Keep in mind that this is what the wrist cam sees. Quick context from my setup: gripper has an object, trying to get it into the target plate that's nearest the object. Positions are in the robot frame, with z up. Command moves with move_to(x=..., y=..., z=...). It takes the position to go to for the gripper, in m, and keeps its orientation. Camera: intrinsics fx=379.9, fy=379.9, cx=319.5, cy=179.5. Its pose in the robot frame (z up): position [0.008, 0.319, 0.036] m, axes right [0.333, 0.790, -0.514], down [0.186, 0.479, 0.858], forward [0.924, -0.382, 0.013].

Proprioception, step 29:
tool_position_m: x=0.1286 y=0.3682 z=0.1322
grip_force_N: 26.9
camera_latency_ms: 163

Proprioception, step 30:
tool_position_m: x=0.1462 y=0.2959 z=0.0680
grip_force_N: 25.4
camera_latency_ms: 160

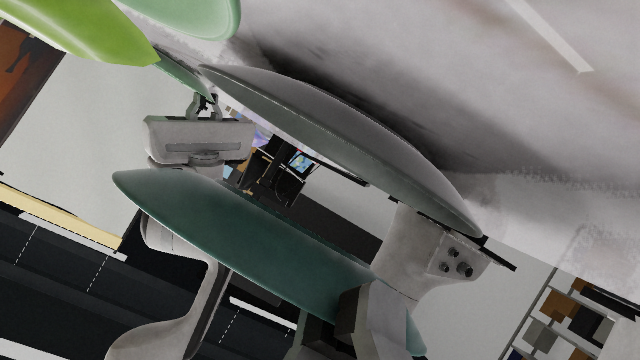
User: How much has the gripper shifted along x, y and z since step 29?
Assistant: x=0.0176 y=-0.0723 z=-0.0642
